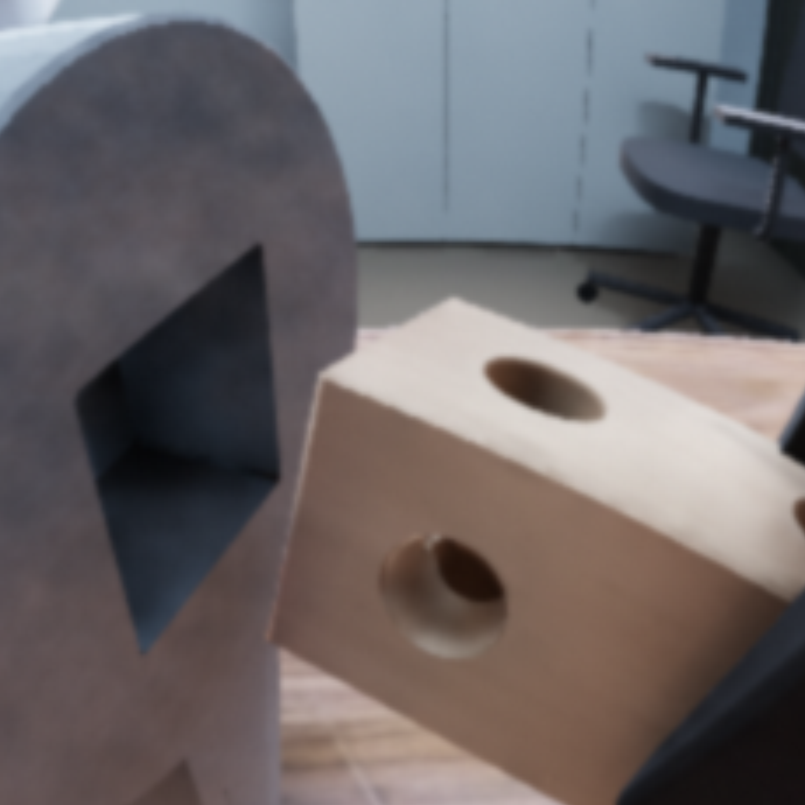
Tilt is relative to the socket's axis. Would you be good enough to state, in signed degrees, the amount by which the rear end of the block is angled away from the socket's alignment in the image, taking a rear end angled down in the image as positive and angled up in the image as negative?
+9°

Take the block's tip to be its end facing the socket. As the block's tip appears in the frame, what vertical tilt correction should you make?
Tip tilted down

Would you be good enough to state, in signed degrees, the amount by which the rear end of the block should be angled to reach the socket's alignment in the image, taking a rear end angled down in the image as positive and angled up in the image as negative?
-9°

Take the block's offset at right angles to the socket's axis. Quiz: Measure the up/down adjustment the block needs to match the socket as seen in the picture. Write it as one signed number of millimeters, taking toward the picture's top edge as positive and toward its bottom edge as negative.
-2.8 mm

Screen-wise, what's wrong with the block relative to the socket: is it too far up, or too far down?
It's too far up on the screen.

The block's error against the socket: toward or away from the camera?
Away

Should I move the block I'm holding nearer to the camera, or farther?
I should move it nearer.

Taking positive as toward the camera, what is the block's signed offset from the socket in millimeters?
-8.7 mm
